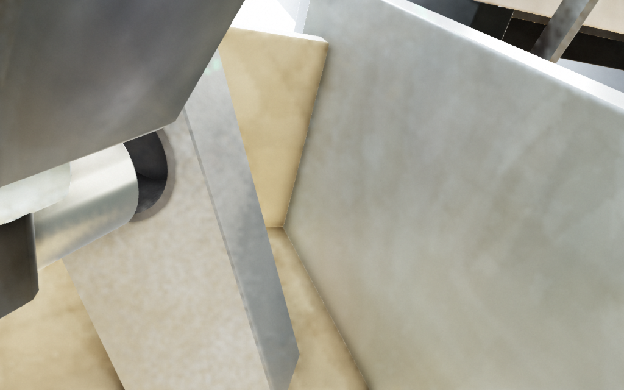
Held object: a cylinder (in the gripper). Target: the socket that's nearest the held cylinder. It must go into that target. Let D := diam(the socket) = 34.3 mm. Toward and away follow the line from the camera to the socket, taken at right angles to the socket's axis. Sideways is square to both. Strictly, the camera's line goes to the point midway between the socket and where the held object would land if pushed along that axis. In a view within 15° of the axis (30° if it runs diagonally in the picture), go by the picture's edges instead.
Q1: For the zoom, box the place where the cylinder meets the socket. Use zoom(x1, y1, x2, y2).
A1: zoom(0, 0, 270, 270)
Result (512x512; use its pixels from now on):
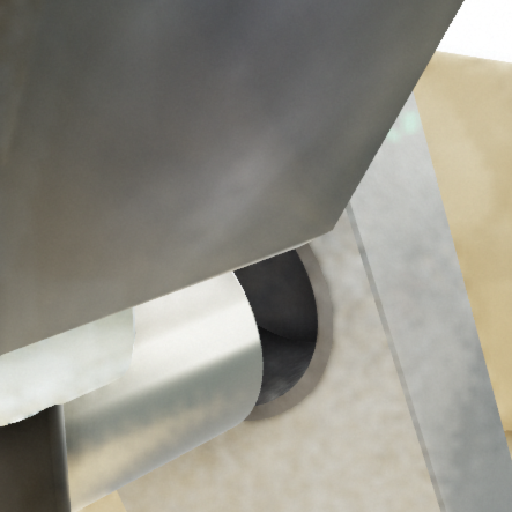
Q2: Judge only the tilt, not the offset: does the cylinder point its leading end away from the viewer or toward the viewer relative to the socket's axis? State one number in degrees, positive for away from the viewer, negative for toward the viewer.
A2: -11
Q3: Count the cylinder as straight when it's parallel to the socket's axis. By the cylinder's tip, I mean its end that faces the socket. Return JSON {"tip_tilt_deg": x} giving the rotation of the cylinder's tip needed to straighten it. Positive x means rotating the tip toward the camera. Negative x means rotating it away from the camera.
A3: {"tip_tilt_deg": -11}
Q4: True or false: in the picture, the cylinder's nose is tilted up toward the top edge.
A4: False
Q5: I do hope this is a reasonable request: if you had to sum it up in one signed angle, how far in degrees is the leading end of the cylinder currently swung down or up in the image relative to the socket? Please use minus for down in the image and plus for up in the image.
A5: -9°
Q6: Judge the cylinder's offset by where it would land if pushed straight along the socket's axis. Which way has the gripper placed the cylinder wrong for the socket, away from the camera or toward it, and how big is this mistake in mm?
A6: Away from the camera, 1.6 mm.
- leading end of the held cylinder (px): [174, 322]
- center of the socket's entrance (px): [200, 294]
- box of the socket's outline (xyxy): [85, 168, 316, 407]
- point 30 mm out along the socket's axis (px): [24, 399]
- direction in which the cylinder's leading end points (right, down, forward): [0.45, -0.37, 0.81]
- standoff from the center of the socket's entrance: 5.0 mm
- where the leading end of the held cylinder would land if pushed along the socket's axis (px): [198, 307]
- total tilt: 14°
